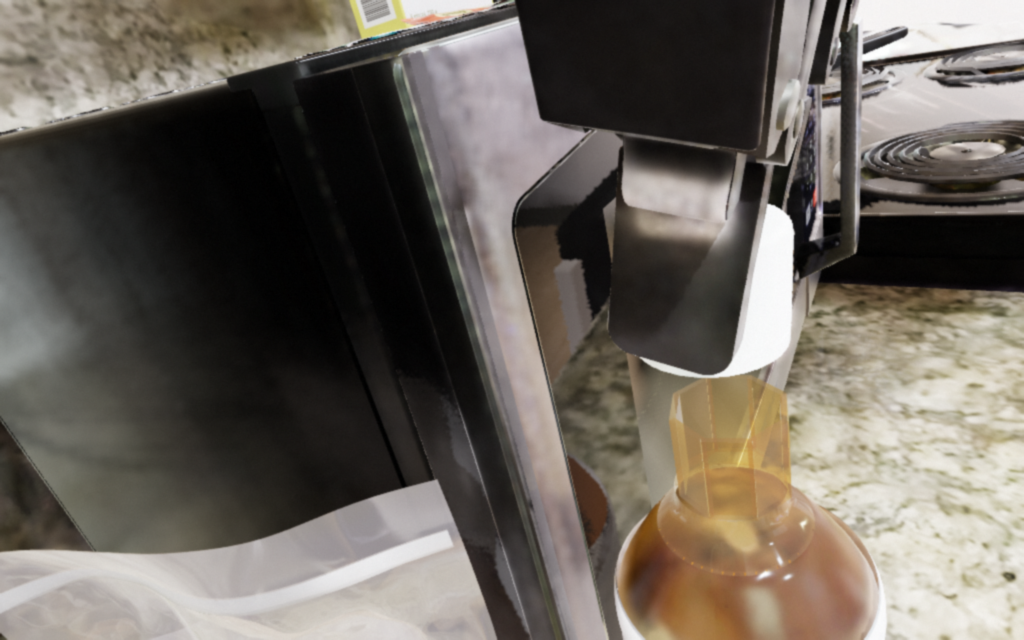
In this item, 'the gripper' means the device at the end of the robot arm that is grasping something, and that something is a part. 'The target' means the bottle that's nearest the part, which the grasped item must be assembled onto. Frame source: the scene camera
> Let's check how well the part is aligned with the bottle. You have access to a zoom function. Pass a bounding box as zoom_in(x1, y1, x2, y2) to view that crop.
zoom_in(630, 260, 900, 530)
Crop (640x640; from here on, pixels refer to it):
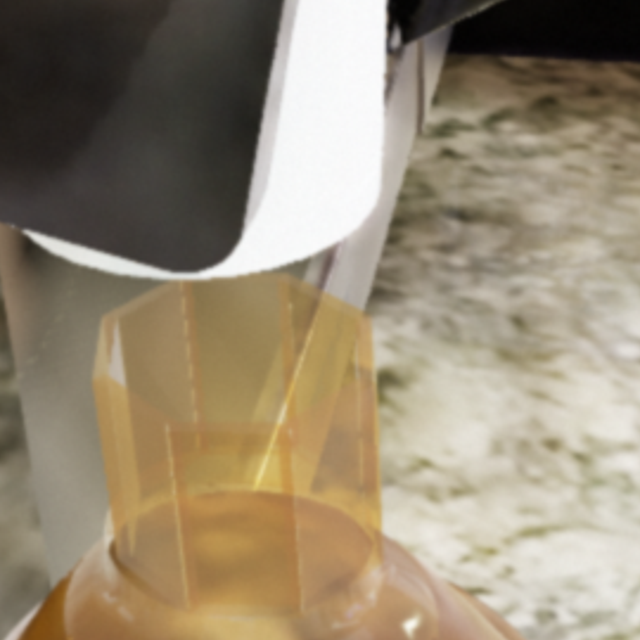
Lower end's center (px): [186, 182]
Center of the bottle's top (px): [230, 347]
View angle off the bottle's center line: 53.3 degrees
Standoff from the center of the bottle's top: 18.6 mm
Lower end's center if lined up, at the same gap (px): [214, 173]
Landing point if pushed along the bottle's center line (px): [203, 356]
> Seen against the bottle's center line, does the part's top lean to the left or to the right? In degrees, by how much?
0.7 degrees right
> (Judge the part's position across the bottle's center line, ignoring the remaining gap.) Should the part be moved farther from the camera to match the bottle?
Yes
